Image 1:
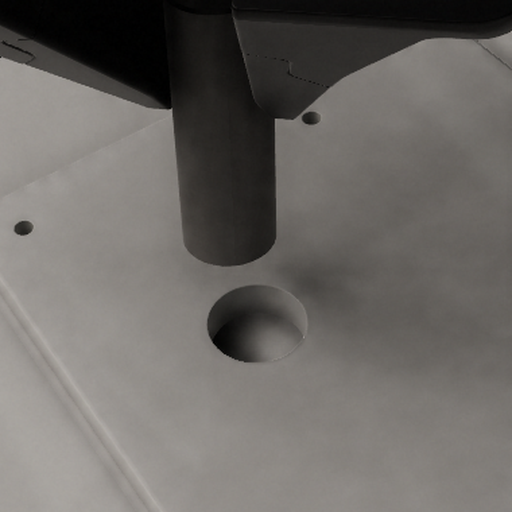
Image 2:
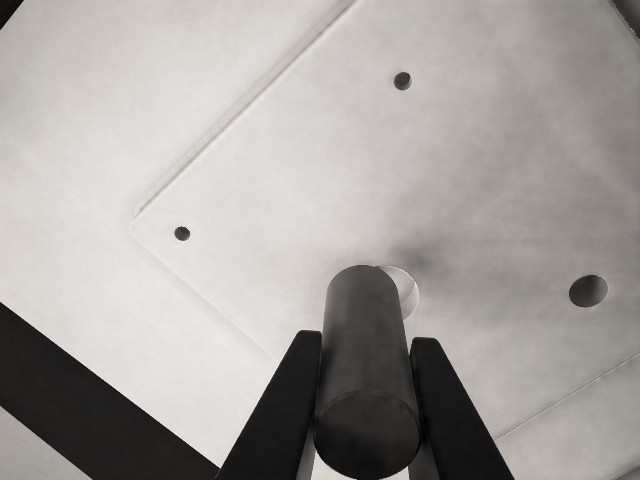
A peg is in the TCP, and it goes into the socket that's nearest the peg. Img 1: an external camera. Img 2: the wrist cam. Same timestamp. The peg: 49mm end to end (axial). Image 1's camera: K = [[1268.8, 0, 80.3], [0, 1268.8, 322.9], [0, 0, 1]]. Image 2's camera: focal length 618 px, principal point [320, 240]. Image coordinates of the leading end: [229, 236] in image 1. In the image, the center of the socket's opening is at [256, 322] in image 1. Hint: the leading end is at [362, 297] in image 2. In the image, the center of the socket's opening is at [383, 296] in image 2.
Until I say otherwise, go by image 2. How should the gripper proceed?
Tilt the peg's tail end 7 degrees farther from the camera, pivoting on its leading end. Shift the peg 0.0049 m right and 0.0082 m farther from the camera. Then guide it straight in.
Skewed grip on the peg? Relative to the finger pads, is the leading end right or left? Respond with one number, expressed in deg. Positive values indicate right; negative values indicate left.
0
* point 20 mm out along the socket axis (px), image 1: [253, 247]
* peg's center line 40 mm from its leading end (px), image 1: [219, 36]
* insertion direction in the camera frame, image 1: [0.14, 0.61, 0.78]
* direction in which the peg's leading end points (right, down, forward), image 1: [0.12, 0.70, 0.70]
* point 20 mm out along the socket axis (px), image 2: [388, 345]
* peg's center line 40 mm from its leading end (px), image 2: [365, 402]
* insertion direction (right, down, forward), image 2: [0.04, -0.44, 0.90]
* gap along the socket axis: 0.0132 m
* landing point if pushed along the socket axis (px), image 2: [360, 269]
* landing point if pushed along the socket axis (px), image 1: [233, 285]
